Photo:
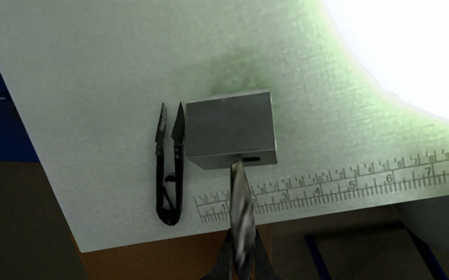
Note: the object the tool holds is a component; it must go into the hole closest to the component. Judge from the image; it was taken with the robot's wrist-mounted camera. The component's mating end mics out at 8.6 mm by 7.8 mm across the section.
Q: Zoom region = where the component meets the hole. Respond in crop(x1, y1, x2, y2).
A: crop(180, 120, 280, 220)
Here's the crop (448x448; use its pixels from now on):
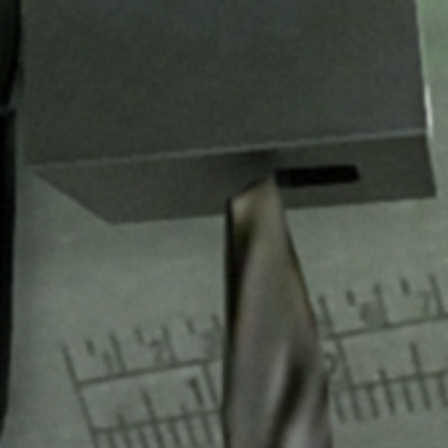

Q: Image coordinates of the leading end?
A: (260, 172)

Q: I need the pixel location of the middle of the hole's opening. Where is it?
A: (313, 176)

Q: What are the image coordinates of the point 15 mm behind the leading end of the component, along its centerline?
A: (266, 307)

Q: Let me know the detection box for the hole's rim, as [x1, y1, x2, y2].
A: [264, 164, 360, 188]

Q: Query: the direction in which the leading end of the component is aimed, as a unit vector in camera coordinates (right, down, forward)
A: [-0.04, -1.00, 0.08]

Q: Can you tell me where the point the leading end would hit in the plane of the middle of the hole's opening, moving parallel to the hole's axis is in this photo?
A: (259, 163)

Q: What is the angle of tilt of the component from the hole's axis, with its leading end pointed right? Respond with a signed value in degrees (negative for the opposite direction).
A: +1

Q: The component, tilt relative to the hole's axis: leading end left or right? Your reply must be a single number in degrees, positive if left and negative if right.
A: -1

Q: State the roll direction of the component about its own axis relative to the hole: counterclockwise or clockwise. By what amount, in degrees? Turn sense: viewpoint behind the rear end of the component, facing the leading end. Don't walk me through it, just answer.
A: clockwise, 17 degrees

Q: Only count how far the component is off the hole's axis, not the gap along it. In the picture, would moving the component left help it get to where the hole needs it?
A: No

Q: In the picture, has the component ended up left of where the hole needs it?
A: Yes

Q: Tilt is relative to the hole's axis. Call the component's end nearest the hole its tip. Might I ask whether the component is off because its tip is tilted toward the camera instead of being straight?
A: Yes

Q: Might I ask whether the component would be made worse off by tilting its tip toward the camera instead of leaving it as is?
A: Yes

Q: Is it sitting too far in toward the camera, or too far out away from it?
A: Too far in toward the camera

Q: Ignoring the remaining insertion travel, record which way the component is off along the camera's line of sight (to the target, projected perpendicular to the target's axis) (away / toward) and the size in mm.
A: Toward, 7.5 mm
